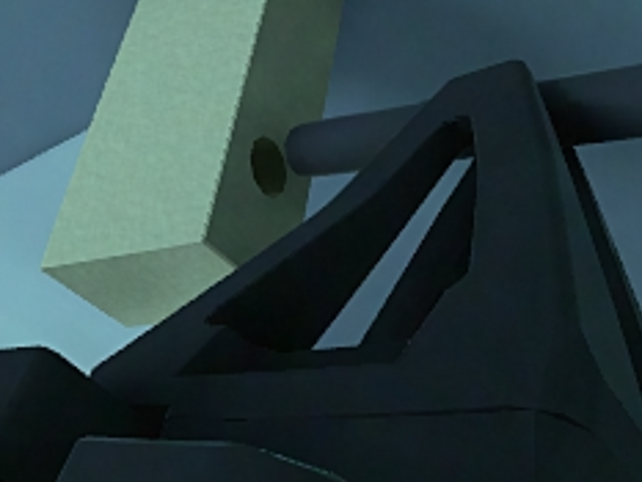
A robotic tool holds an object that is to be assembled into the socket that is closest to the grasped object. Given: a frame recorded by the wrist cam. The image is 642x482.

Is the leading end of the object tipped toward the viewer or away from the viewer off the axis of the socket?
away
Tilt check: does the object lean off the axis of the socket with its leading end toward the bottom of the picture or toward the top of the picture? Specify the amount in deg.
up, 3°
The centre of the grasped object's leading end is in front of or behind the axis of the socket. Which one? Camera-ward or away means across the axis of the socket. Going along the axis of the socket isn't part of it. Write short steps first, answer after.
Leading end at (305, 150), socket at (268, 167)
Gap along the axis ≈ 8.0 mm
Pushed straight in, it lands at (272, 158)
Its miss has a component of 5.3 px away from the viewer
Scale that way ≈ 2.6 px/mm
Offset = 5.3 / 2.6 = 2.0 mm
=> behind
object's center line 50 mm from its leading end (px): (513, 118)
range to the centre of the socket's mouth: 17.1 cm
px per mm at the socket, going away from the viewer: 2.6
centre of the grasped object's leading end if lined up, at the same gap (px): (301, 159)
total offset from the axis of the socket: 2.6 mm
